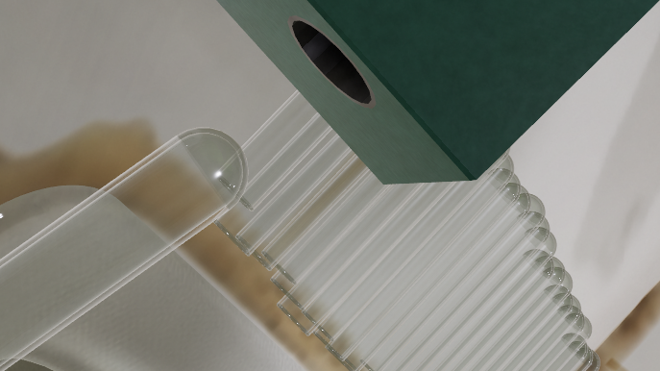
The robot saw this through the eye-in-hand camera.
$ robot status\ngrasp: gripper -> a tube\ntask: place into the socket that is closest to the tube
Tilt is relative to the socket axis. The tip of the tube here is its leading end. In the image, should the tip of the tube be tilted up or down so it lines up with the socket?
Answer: up
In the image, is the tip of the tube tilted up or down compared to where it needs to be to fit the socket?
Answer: down
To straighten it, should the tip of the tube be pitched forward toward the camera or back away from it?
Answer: The tip should be pitched back away from the camera.
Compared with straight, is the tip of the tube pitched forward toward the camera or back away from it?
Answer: The tip is pitched forward toward the camera.
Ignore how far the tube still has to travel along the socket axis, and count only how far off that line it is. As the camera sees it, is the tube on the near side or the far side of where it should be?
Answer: the far side
